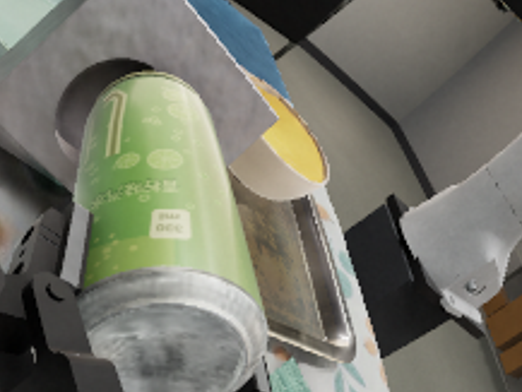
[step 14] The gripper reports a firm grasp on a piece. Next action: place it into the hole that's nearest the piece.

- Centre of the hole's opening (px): [117, 119]
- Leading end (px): [148, 127]
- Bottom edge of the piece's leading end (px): [145, 178]
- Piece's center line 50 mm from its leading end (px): [151, 181]
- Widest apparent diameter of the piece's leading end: 118 px
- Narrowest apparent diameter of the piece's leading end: 107 px
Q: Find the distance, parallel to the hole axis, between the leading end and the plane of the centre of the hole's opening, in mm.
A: Hard to tell at this size: about 5 to 34 mm. A closer look would help.
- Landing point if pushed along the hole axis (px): [143, 120]
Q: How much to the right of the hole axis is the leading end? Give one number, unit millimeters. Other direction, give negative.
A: 13
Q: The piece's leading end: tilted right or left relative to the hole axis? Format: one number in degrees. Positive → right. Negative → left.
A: 14
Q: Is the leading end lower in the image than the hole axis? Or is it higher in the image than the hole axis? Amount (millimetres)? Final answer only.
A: Lower, 1 mm
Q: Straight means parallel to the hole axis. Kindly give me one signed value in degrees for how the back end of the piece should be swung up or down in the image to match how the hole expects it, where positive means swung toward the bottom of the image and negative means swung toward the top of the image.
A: -3°
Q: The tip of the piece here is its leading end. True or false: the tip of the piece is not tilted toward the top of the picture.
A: False
